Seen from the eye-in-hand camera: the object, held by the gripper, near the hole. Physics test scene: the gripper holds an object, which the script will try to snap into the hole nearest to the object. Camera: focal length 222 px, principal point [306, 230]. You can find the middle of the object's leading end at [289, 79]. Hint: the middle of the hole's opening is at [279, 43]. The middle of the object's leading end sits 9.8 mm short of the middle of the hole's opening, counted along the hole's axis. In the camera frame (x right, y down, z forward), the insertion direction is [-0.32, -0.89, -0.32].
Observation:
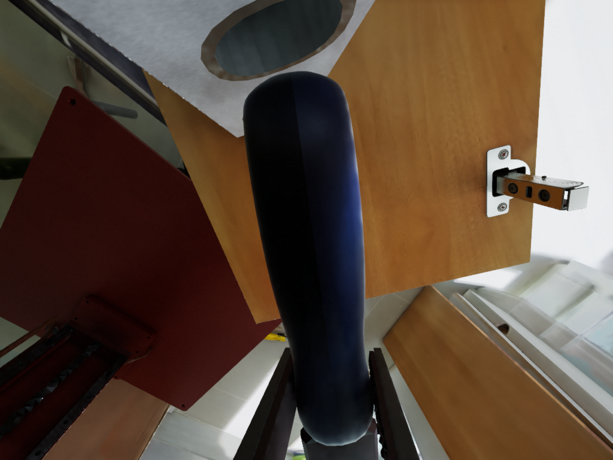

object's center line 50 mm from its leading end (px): [315, 252]
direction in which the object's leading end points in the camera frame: [-0.15, -0.93, -0.34]
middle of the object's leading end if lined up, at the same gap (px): [291, 84]
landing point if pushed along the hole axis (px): [275, 34]
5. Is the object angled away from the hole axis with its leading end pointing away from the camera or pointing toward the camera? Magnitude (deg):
0 degrees
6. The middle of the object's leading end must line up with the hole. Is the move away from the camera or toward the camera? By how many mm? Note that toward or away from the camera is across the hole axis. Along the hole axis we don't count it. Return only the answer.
away, 5.0 mm
